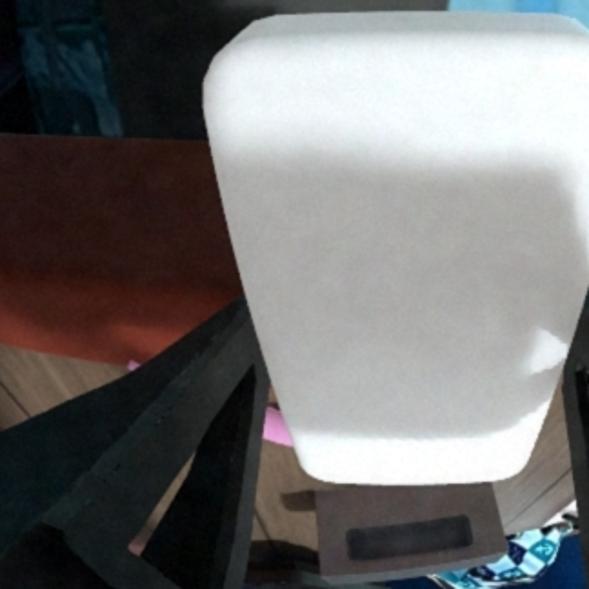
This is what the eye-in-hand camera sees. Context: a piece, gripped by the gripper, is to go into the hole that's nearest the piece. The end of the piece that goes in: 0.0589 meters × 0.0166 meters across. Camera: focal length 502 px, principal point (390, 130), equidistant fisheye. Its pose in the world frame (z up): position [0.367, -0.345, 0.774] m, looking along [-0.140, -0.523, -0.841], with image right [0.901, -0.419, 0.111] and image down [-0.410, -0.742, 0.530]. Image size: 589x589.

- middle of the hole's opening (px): (409, 539)
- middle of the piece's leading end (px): (413, 462)
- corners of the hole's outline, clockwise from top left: (344, 529), (468, 513), (474, 545), (347, 561)
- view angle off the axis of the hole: 11.1°
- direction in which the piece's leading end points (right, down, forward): [0.02, 0.89, 0.45]
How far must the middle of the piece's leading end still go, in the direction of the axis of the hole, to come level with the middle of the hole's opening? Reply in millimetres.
Can't tell exactly when looking along the axis: roughly 103 to 131 mm. A side view would settle it.
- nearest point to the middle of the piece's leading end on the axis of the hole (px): (413, 460)
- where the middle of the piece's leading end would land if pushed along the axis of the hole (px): (409, 540)
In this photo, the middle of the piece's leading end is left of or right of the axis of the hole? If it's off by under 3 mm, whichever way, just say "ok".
ok
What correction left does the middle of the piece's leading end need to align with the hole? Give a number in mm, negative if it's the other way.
0.2
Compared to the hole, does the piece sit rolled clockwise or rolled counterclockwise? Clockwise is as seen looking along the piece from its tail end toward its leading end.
clockwise
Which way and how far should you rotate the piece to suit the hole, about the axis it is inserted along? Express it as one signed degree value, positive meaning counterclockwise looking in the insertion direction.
+8.0°
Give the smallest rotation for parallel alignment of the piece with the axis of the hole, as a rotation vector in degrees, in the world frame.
[5, -2, 1]
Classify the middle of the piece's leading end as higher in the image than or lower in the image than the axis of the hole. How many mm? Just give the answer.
0.6 mm lower
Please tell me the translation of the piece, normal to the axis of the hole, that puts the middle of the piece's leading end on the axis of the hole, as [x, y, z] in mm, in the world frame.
[-0.1, 0.1, -0.6]
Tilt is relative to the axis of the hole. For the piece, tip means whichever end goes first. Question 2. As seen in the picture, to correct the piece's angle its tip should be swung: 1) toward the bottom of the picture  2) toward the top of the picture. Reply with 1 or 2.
2
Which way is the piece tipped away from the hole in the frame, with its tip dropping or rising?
dropping
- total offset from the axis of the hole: 0.6 mm
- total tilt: 5.5°
